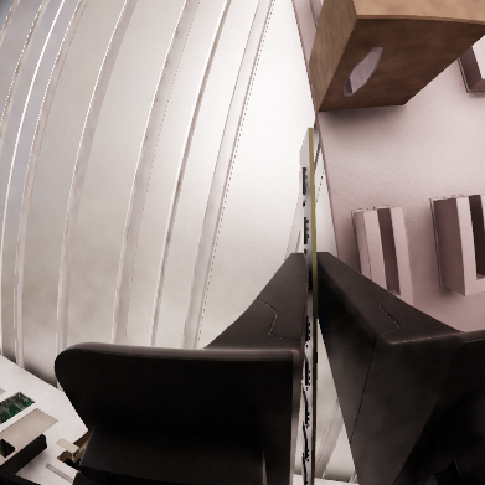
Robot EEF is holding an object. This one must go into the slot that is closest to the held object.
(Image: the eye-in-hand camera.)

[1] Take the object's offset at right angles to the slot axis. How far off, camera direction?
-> 2.9 mm too far from the camera.
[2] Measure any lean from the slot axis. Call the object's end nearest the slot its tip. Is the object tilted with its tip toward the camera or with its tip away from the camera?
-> It's tilted 4° with its tip away from the camera.
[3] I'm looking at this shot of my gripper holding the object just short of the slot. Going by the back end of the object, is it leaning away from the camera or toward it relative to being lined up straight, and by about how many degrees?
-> Toward the camera, 4°
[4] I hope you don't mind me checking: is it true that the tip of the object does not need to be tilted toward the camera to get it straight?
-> No
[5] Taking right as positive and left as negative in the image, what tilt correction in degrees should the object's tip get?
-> -6°
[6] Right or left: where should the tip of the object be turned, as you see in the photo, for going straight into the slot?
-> left
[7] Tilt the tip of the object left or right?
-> Left
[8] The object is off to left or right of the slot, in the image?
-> Left
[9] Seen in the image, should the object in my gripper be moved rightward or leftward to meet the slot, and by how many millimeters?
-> Rightward, 21.6 mm
